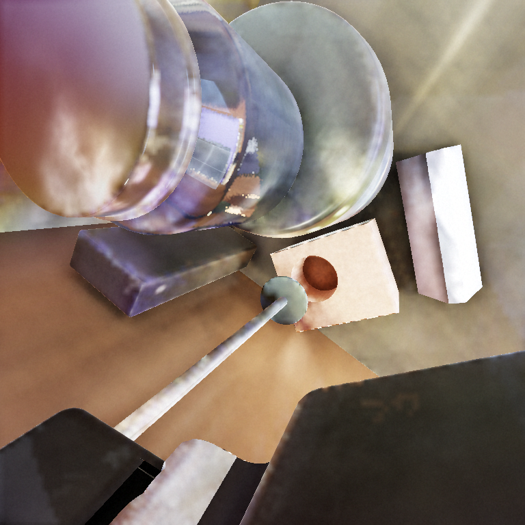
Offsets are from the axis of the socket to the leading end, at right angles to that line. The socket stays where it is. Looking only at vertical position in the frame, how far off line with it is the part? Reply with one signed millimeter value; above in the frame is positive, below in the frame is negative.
-4 mm
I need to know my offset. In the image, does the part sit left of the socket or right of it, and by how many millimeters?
Left of it, 7 mm
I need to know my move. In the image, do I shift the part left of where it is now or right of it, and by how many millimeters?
Right of it, 7 mm
